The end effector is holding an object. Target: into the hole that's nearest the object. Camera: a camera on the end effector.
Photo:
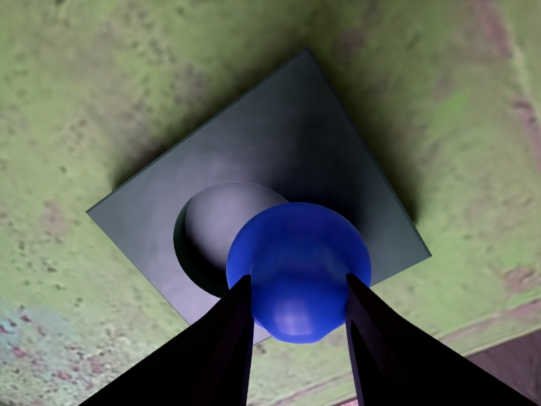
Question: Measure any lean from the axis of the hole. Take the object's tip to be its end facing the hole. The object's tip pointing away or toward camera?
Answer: away
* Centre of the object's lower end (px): [297, 270]
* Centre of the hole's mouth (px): [240, 246]
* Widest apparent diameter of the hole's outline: 136 px
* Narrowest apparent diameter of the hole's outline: 119 px
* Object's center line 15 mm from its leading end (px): [298, 290]
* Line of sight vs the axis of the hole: 29°
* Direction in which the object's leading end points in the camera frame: [0.08, -0.25, 0.96]
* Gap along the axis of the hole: 15.7 mm
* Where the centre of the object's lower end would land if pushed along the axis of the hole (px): [297, 251]
